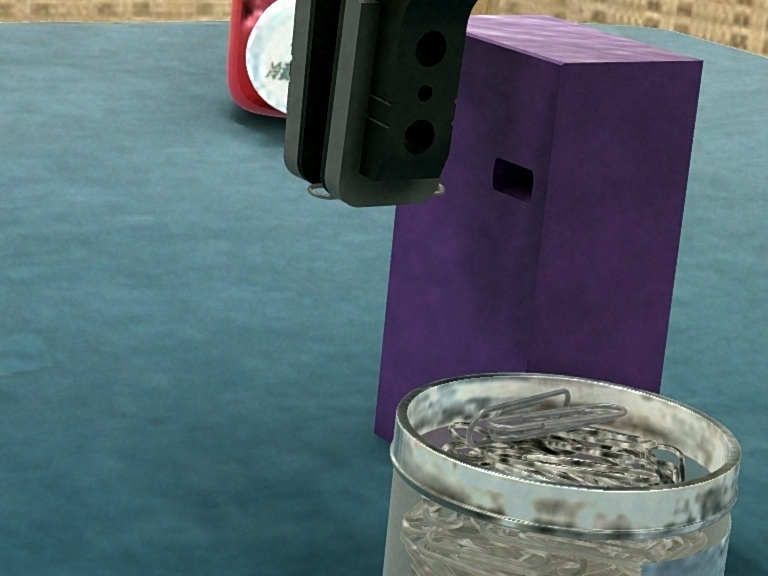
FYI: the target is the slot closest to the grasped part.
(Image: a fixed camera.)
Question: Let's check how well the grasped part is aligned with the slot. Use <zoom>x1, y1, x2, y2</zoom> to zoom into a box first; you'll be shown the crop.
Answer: <zoom>410, 100, 560, 250</zoom>
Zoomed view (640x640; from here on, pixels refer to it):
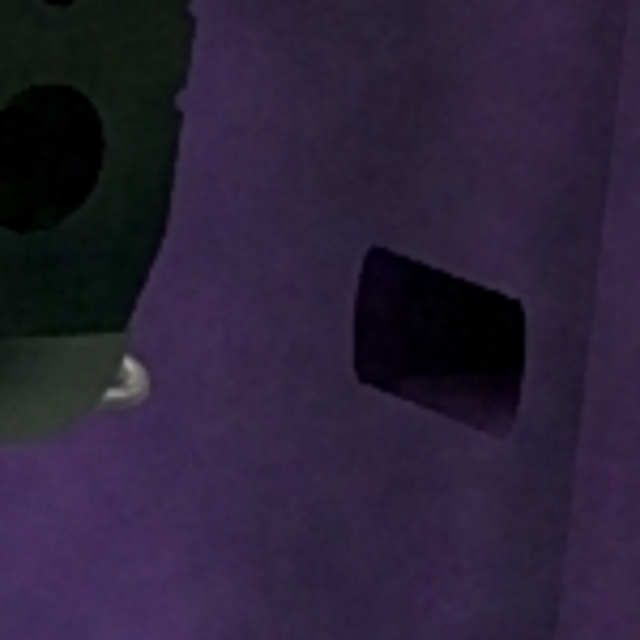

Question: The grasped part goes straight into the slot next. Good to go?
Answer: No. Twist the grasped part 8 degrees anticlockwise, as seen from its tail end. Then push it straight in.
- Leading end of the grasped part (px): (135, 368)
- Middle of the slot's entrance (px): (437, 341)
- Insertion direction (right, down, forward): [0.84, -0.07, 0.54]
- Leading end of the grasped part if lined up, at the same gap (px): (144, 356)
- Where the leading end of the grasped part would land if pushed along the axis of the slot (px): (429, 352)
